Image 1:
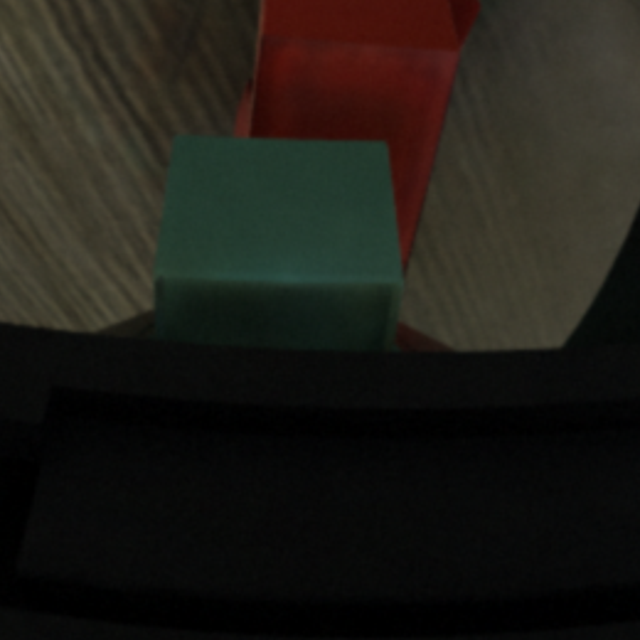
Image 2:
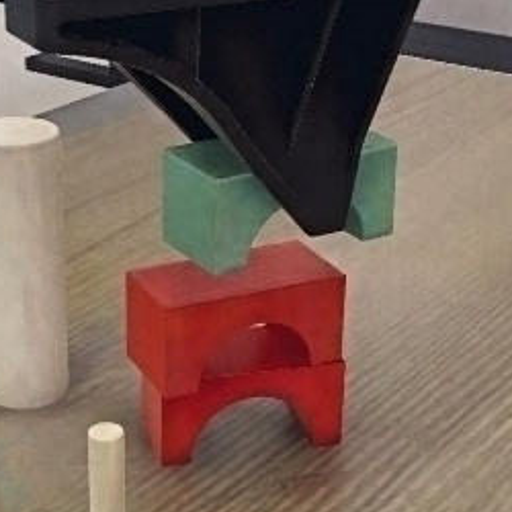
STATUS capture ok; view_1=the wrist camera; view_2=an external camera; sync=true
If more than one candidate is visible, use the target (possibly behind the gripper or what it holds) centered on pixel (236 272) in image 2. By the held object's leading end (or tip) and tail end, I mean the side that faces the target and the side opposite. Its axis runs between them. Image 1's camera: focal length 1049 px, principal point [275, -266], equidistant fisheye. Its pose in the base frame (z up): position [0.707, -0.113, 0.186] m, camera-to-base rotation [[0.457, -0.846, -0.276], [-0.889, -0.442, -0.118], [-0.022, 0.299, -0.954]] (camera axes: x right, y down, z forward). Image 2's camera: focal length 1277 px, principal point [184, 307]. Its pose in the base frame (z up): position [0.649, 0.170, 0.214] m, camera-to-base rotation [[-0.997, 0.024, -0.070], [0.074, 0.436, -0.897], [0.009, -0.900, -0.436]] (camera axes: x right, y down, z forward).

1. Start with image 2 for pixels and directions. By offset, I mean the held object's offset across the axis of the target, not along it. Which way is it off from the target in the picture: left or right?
Right
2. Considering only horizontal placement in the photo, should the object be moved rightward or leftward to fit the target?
It should be moved leftward.
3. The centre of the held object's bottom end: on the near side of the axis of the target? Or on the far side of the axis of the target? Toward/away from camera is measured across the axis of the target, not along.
Near side
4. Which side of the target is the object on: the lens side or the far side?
the lens side
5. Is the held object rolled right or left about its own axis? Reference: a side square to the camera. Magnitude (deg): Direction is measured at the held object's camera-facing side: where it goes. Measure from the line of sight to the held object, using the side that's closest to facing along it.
Right, 34°
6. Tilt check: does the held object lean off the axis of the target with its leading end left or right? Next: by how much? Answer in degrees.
Right, 1°
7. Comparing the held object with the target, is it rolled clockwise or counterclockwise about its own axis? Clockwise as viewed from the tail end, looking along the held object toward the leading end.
Counterclockwise
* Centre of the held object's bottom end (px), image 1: [273, 283]
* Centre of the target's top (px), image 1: [335, 194]
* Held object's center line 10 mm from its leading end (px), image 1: [272, 330]
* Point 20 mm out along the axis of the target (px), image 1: [338, 284]
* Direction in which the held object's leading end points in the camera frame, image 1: [0.01, -0.29, 0.96]
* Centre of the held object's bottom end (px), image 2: [278, 238]
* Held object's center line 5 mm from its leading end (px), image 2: [278, 222]
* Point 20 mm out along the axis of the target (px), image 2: [238, 209]
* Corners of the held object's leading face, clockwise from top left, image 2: [161, 241], [334, 203], [394, 234], [214, 278]
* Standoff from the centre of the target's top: 13 mm
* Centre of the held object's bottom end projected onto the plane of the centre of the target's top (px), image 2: [276, 278]
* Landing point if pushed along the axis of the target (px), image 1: [275, 227]
